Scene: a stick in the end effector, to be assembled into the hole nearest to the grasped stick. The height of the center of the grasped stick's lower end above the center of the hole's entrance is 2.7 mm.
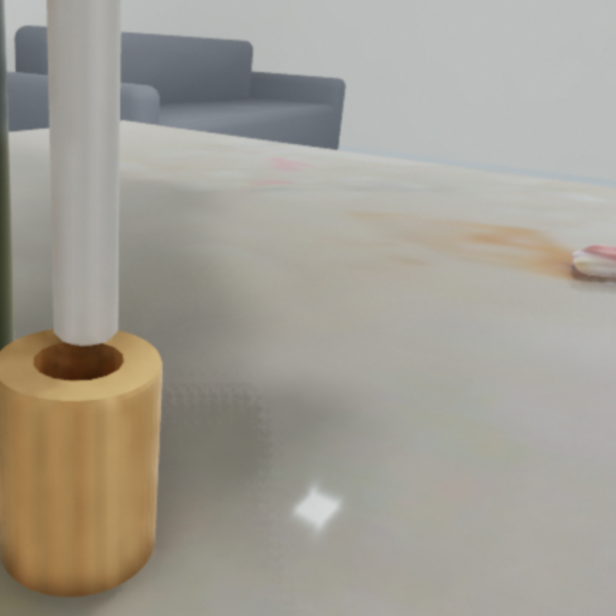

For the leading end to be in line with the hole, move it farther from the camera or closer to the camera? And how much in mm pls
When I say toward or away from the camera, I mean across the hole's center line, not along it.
2 mm closer

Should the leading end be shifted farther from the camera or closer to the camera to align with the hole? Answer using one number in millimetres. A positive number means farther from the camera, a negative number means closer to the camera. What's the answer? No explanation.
-2

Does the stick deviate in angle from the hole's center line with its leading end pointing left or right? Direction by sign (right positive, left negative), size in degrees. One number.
1
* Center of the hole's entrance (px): [79, 359]
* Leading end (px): [85, 334]
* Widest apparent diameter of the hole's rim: 91 px
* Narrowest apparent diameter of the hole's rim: 40 px
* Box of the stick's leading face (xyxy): [53, 321, 117, 347]
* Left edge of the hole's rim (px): [32, 360]
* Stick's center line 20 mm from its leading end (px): [84, 176]
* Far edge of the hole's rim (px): [79, 340]
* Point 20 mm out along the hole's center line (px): [79, 202]
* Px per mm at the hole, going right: 8.2
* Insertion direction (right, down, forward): [-0.06, 0.95, 0.31]
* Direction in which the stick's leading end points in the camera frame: [-0.05, 0.95, 0.31]
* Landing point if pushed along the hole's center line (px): [85, 353]
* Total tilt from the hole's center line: 1°
